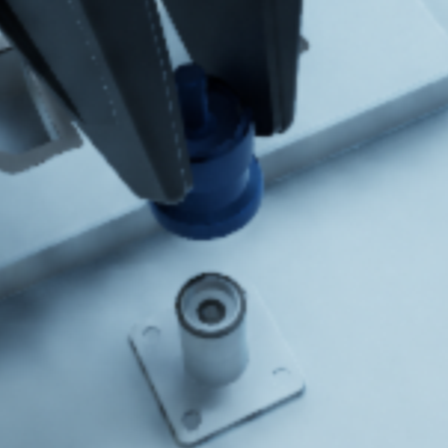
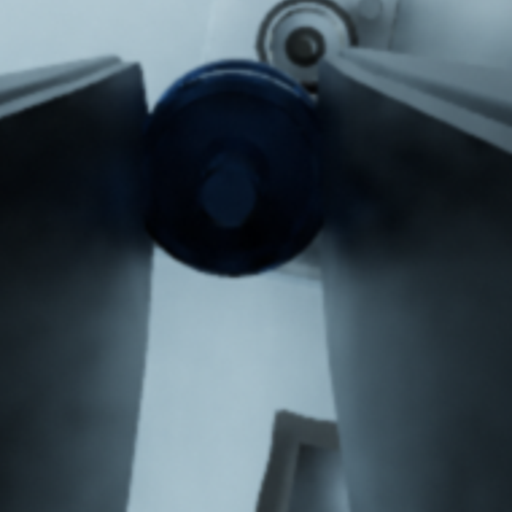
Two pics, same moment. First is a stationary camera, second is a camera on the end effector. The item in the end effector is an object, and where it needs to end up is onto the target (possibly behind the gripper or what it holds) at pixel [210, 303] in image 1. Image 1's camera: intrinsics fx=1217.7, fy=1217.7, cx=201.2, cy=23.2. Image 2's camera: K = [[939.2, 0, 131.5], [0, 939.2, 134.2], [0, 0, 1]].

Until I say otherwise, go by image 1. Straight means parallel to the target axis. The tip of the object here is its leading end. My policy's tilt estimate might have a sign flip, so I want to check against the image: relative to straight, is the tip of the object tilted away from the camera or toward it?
The tip is tilted toward the camera.

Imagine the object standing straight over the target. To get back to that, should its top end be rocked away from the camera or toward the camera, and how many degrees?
Toward the camera, 5 degrees.

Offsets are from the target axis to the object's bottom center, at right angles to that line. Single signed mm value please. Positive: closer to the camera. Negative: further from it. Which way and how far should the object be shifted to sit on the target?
10

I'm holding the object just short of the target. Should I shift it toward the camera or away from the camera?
I should shift it toward the camera.

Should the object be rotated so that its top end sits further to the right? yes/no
yes
